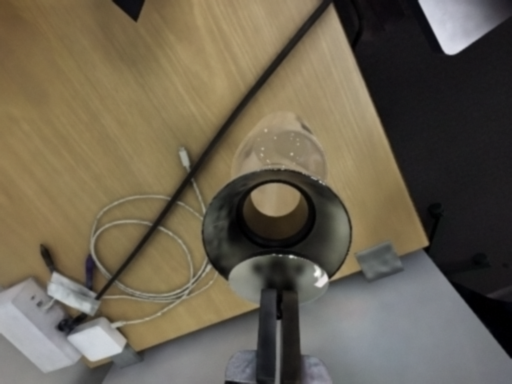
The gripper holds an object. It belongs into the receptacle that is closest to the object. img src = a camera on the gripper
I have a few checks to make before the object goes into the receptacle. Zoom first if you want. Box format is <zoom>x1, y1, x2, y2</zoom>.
<zoom>130, 90, 380, 340</zoom>
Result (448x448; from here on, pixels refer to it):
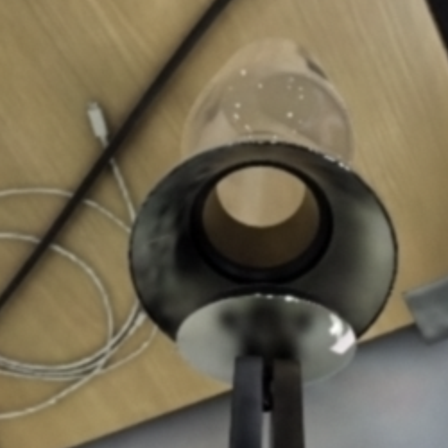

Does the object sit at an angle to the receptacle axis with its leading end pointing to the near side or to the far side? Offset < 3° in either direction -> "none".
Near side

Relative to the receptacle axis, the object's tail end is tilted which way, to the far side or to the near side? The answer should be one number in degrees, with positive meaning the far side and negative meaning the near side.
+19

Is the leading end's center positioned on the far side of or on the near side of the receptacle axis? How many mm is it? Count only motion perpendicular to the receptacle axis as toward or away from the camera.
13.4 mm to the far side

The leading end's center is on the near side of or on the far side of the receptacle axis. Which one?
Far side

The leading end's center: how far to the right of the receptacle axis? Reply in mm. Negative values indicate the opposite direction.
+1.3

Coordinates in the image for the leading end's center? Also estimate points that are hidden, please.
x=265, y=325

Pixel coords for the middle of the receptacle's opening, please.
x=262, y=267

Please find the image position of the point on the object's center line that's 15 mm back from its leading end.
x=265, y=373

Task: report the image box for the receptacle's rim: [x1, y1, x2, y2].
[135, 145, 393, 367]

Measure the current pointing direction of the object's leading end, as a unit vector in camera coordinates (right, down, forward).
[0.05, -0.67, 0.74]

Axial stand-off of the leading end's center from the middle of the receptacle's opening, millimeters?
10.3 mm

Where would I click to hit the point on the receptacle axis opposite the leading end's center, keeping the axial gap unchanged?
x=261, y=287

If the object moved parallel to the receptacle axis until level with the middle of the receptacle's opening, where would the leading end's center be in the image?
x=265, y=304

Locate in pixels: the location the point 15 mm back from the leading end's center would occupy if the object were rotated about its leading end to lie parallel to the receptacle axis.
x=264, y=362
